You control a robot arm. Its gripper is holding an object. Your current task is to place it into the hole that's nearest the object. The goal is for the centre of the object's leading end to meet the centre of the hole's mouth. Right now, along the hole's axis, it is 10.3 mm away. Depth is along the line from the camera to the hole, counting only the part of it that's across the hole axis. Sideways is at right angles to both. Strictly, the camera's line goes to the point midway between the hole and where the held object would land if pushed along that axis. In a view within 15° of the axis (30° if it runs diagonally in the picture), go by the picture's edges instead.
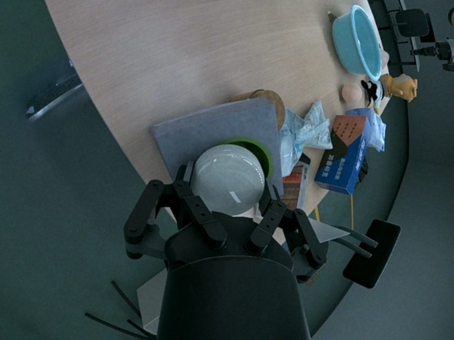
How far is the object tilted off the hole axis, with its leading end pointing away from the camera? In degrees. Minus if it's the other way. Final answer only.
6
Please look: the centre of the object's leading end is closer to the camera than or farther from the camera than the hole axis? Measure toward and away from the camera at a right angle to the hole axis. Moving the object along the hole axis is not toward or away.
closer
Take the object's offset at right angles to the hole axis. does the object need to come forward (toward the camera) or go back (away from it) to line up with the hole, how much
back, 7.9 mm
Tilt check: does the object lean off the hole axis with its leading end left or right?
right
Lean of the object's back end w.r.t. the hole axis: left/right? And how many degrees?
left, 8°
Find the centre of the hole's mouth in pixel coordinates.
[236, 173]
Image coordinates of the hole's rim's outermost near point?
[224, 144]
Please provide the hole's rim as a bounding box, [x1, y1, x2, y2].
[202, 141, 269, 201]
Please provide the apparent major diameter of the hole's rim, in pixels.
69 px
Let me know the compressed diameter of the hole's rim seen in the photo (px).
57 px
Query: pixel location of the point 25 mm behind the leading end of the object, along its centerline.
[228, 189]
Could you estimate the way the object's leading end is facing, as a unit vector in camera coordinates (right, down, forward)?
[-0.03, -0.45, 0.89]
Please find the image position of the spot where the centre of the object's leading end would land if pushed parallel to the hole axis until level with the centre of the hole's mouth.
[225, 171]
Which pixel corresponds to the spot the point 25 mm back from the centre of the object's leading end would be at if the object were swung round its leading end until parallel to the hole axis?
[233, 190]
